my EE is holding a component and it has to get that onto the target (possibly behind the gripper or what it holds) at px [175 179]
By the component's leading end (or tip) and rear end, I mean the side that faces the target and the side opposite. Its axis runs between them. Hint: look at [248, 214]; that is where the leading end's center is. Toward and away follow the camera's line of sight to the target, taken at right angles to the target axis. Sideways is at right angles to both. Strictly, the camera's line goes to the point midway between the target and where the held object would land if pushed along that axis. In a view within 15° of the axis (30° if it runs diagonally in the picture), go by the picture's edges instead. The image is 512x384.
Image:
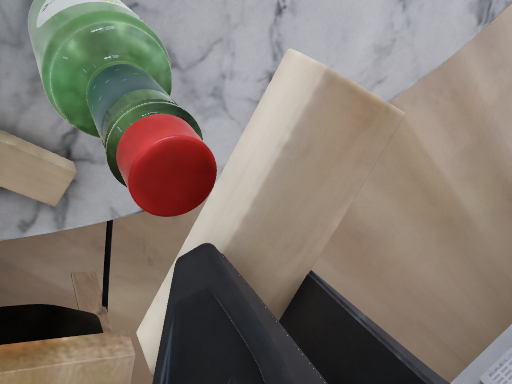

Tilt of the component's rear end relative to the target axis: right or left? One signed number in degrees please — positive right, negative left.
1

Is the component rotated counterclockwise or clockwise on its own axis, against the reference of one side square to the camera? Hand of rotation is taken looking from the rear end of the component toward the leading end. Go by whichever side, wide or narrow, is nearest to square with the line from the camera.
counterclockwise

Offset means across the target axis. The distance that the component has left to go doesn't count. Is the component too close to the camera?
No.

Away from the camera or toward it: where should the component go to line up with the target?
Toward it

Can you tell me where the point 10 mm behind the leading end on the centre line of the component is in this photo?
[267, 236]

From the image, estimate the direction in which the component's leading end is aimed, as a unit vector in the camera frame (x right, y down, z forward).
[-0.43, -0.46, 0.78]

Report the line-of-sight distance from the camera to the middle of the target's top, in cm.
12.7 cm

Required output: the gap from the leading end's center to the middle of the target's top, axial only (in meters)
0.0162

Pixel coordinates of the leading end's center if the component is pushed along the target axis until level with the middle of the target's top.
[224, 183]
